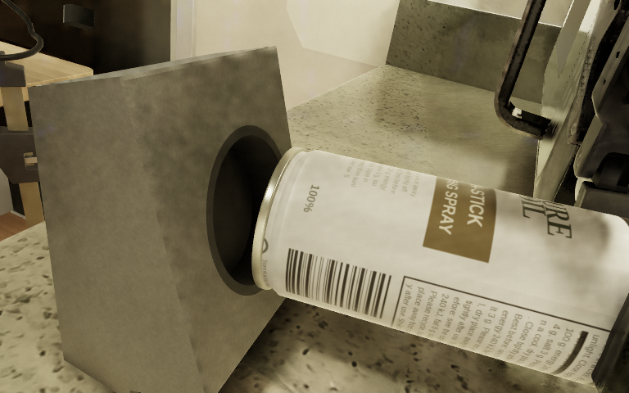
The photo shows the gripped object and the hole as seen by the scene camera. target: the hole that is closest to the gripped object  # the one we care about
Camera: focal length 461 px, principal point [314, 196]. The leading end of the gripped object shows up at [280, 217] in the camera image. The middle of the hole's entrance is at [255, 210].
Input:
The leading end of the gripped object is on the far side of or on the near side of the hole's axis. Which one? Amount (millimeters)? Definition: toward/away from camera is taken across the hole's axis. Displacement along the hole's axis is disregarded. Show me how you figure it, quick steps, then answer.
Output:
Leading end at [280, 217], hole at [255, 210]
Gap along the axis ≈ 8.3 mm
Pushed straight in, it lands at [259, 216]
Its miss has a component of 4.3 px to the far side
Scale that way ≈ 1.35 px/mm
Offset = 4.3 / 1.35 = 3.2 mm
So: 3.2 mm to the far side
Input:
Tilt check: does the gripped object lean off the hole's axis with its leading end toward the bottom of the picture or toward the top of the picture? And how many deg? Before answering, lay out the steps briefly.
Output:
Leading end at [280, 217]
50 mm back along its center line: [420, 253]
If it were straight, that would be at [423, 220]
The difference has a component of 33.8 px toward the bottom of the picture
At about 3.09 px/mm, that's 33.8 / 3.09 = 10.9 mm
Its tail end leans asin(10.9 / 50) = 13° that way, so its leading end points toward the top of the picture
So: 13 deg up
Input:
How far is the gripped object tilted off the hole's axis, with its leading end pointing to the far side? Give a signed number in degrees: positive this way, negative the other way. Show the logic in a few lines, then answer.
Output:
If it were straight, the gripped object would be seen about 64° from end-on
It's seen about 75° from end-on
Its tail end leans 75 - 64 = 11° to the far side, so its leading end points to the near side
So: -11
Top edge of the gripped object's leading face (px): [297, 147]
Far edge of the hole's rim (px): [286, 211]
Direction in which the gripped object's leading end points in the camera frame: [-0.95, -0.23, 0.20]
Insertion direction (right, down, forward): [-0.93, 0.00, 0.37]
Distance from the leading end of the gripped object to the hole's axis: 4.0 mm
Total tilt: 16 deg
